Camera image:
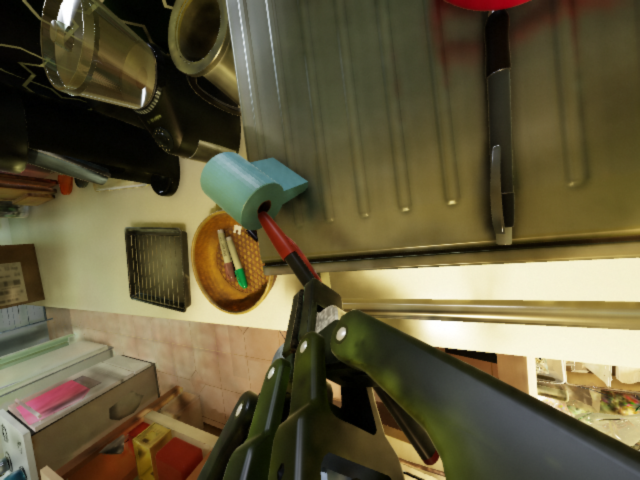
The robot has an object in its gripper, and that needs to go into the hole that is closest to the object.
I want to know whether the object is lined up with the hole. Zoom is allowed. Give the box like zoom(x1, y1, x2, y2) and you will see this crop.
zoom(230, 160, 330, 260)
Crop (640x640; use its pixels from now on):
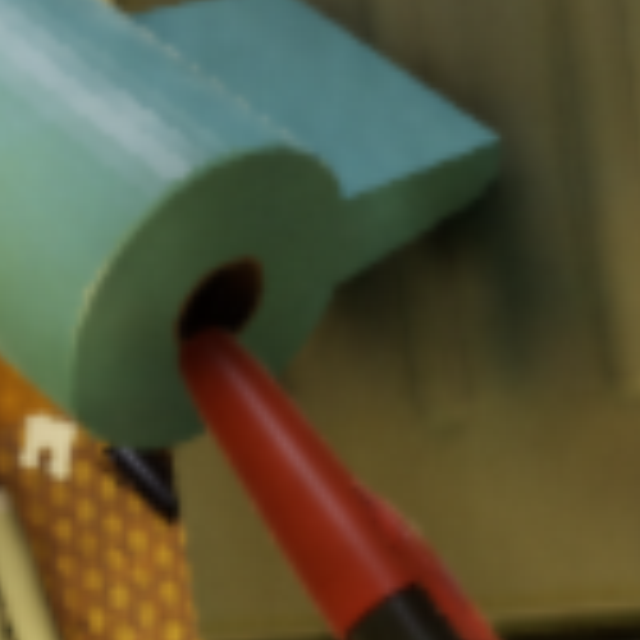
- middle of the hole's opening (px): (221, 307)
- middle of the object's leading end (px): (202, 349)
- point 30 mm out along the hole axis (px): (422, 467)
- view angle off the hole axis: 57°
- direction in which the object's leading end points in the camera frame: [-0.59, -0.74, 0.33]
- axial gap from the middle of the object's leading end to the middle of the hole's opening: 3.1 mm
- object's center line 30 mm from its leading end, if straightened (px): (408, 516)
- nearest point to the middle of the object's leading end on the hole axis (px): (241, 323)
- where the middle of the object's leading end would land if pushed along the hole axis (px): (182, 332)

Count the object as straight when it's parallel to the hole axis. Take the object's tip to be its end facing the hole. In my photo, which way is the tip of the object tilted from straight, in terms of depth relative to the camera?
Away from the camera

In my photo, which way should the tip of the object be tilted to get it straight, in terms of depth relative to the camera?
Toward the camera

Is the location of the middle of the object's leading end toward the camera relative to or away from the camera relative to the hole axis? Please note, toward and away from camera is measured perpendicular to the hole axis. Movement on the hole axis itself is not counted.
toward

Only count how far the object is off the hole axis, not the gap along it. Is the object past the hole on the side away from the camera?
No
